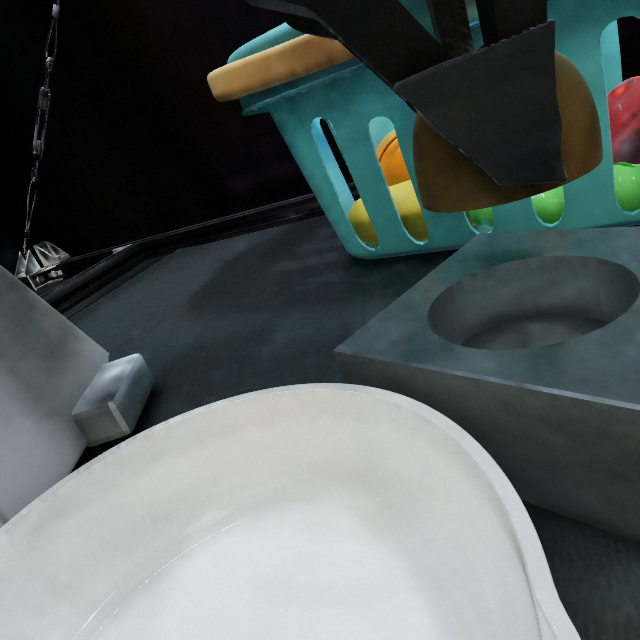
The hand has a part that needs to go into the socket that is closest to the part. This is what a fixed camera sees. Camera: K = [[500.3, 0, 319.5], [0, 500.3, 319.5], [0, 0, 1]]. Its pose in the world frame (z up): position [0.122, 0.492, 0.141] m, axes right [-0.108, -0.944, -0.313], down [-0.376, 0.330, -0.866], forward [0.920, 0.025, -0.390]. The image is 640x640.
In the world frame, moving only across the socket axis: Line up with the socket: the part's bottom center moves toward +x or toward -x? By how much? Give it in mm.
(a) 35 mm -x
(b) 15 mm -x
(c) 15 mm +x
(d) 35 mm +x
b

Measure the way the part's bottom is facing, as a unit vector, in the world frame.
[-0.01, -0.01, -1.00]

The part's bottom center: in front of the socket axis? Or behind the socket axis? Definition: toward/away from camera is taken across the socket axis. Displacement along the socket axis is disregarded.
Behind

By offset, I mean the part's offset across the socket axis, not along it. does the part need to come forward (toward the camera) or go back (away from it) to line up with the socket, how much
forward, 17 mm

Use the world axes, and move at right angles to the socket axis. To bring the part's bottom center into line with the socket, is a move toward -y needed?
No

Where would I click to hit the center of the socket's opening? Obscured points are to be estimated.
(524, 297)

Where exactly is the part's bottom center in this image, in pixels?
(507, 183)

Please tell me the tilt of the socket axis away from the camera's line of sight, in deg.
64 degrees

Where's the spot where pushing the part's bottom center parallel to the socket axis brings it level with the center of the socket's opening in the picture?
(522, 271)

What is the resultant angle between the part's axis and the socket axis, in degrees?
1 degree
